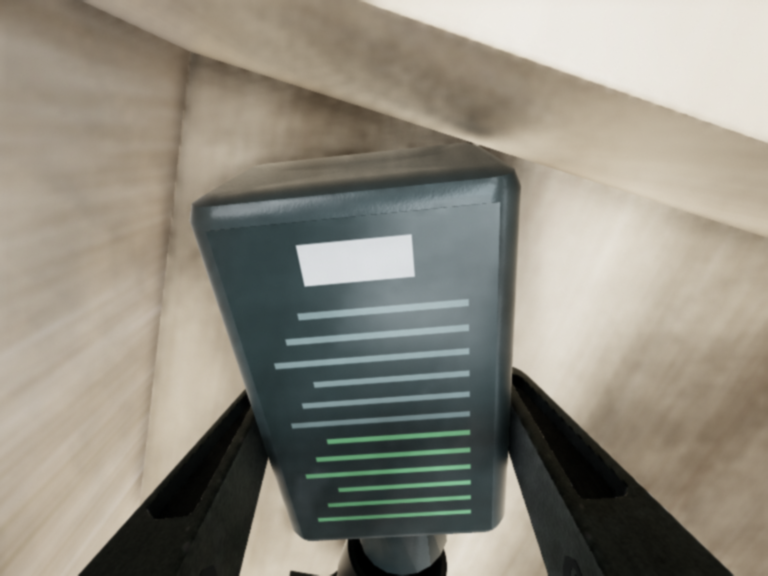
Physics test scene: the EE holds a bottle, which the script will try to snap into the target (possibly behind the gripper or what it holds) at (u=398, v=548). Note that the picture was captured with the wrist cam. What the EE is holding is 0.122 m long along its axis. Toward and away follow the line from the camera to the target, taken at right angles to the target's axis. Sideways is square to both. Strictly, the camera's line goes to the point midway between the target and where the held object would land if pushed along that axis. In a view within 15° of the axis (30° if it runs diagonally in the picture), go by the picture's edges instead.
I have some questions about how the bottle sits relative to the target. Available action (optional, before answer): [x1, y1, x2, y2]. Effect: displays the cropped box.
[230, 116, 690, 576]
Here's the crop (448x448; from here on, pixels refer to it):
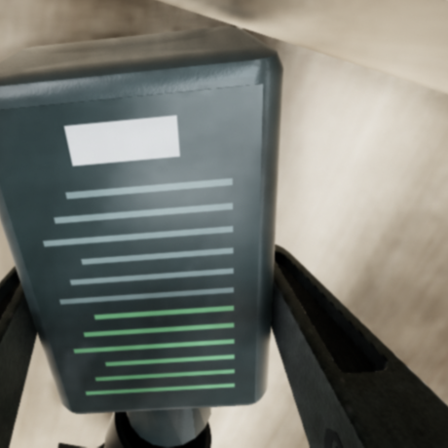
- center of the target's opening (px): [163, 421]
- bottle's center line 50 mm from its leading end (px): [154, 295]
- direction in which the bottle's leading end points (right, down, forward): [0.10, 0.89, 0.45]
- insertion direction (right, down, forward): [-0.28, 0.90, 0.33]
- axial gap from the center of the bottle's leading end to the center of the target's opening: 8.6 mm
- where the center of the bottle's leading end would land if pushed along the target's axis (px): [161, 416]
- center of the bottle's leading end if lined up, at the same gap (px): [170, 404]
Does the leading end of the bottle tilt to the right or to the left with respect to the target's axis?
right
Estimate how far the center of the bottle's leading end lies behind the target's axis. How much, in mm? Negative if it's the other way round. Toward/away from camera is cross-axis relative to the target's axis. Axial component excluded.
1.3
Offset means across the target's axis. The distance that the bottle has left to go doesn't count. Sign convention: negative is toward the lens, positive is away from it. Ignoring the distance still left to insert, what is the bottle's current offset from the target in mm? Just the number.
1.3
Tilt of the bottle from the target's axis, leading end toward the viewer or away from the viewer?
away
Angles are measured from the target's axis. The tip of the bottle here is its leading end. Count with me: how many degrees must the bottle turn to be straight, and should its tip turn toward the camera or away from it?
15 degrees, toward the camera.
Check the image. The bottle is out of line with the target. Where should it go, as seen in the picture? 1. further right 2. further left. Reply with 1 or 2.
1
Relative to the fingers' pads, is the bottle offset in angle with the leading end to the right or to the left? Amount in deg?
right, 1°
